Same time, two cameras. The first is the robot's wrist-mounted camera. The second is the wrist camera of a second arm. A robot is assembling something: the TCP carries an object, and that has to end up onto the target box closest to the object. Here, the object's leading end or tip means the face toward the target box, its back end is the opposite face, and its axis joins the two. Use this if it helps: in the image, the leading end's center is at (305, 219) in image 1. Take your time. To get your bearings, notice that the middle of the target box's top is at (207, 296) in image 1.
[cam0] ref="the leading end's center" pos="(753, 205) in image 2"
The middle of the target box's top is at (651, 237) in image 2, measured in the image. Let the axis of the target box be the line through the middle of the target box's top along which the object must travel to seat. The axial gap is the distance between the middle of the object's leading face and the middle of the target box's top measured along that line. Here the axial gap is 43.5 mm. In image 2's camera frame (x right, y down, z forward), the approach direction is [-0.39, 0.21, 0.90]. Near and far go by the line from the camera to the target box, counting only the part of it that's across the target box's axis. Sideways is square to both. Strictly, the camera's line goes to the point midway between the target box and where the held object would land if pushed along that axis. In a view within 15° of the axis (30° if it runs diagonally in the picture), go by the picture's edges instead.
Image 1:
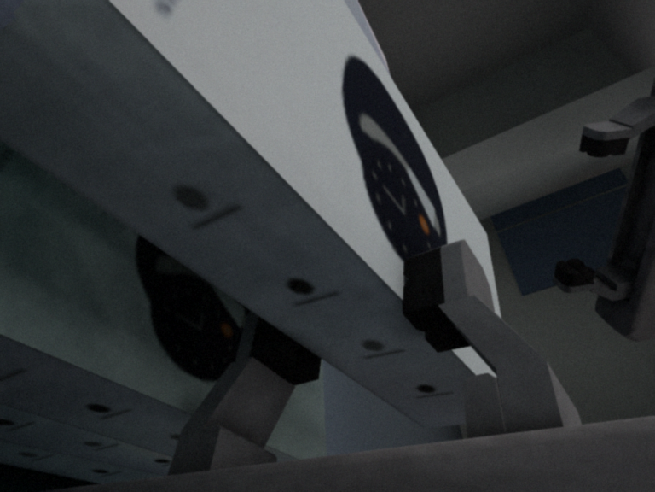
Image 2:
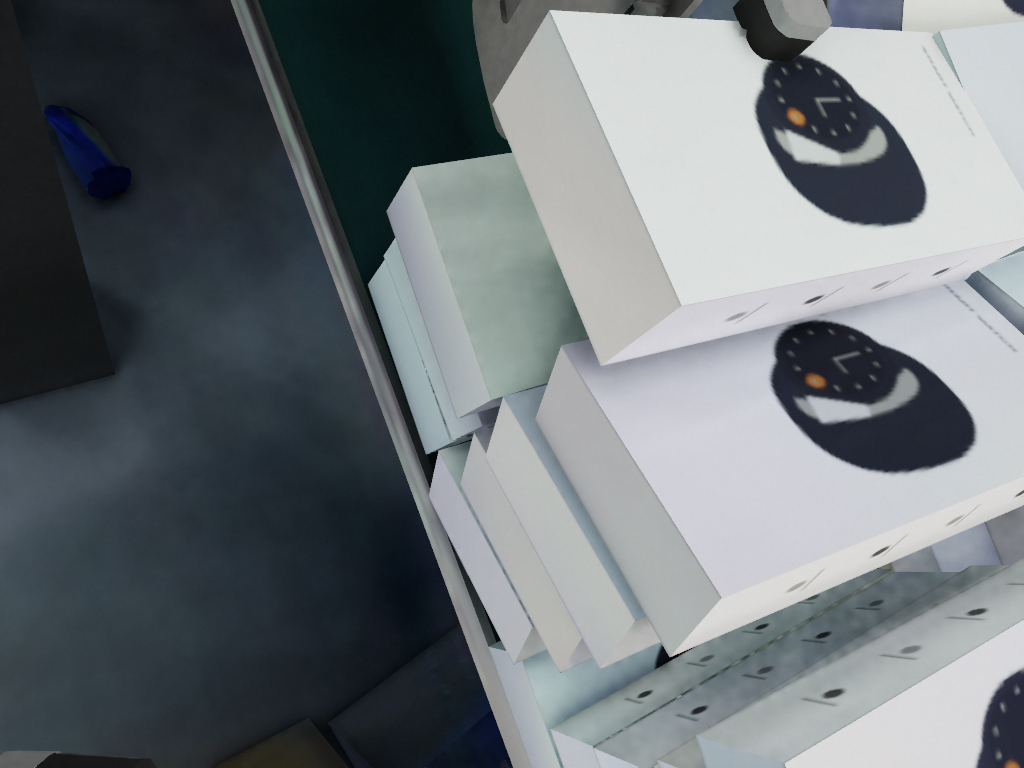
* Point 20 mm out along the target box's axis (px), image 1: (255, 277)
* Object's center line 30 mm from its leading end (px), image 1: (392, 184)
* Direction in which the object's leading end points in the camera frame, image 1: [-0.82, 0.29, 0.49]
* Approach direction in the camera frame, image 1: [-0.87, 0.35, 0.34]
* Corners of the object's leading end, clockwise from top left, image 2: (492, 104), (854, 98), (953, 283), (600, 366)
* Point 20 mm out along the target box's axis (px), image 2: (683, 214)
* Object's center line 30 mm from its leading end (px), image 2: (825, 146)
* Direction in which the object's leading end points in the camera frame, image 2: [-0.42, 0.37, 0.83]
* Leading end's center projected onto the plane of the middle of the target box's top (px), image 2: (673, 255)
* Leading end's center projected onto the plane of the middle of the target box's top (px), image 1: (196, 266)

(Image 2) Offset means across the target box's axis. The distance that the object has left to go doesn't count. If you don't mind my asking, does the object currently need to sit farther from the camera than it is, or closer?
closer

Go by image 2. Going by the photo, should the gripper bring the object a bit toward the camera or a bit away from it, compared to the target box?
A bit toward the camera, 4 mm.

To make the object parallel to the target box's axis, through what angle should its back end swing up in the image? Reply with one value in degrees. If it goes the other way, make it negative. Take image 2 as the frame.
-6

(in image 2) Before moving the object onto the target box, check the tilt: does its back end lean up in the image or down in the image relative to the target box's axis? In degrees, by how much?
Up, 6 degrees

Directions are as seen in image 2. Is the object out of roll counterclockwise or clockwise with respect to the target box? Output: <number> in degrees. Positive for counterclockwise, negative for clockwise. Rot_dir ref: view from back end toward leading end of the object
-2

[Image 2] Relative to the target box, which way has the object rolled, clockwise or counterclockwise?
Clockwise

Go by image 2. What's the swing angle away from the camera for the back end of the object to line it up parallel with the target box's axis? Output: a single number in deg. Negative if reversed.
-8

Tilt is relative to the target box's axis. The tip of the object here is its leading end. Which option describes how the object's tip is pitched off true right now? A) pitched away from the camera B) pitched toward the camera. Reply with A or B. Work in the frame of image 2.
B
